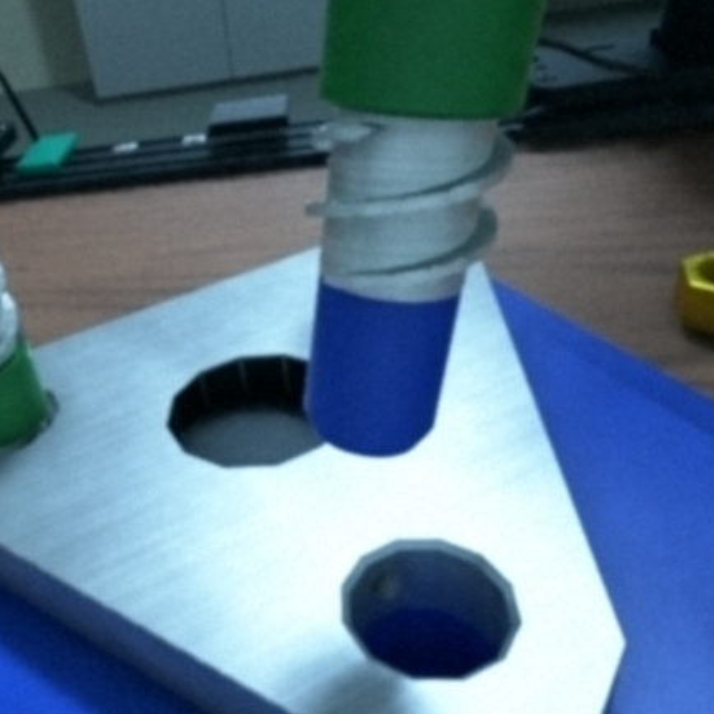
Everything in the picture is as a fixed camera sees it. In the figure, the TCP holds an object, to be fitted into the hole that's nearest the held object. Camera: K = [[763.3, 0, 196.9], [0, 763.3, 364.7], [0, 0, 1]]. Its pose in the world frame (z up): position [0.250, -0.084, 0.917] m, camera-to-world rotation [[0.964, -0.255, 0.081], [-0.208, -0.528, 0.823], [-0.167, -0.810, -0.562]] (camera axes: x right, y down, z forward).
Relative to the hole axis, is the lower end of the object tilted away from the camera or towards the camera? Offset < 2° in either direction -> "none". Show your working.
If it were straight, the object would be seen about 49° from end-on
It's seen about 60° from end-on
Its top leans 60 - 49 = 11° away from the camera, so its lower end points towards the camera
Answer: Towards
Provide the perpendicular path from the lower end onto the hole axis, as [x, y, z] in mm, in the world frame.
[4.5, -7.5, 0.0]
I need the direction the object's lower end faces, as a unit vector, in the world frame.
[-0.23, -0.10, -0.97]
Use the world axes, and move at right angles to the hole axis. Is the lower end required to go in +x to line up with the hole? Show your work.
Move right ≈ 7.1 mm, along [0.92, -0.39, 0.00]
Move away from the camera ≈ -5.1 mm, along [0.39, 0.92, 0.00]
x: 7.1 × 0.92 + -5.1 × 0.39 = 4.5 mm
Answer: Yes
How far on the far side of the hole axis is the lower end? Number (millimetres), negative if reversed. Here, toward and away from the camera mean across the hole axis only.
+5.1
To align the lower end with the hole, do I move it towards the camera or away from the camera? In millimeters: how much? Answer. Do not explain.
5.1 mm towards
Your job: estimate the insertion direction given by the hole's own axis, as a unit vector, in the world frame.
[0.00, 0.00, -1.00]
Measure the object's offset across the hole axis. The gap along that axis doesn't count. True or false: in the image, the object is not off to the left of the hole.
False
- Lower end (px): (365, 431)
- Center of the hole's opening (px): (427, 603)
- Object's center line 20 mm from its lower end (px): (389, 279)
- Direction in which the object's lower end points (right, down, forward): [-0.04, 0.89, 0.45]
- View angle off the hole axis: 37°
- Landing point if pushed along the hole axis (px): (373, 571)
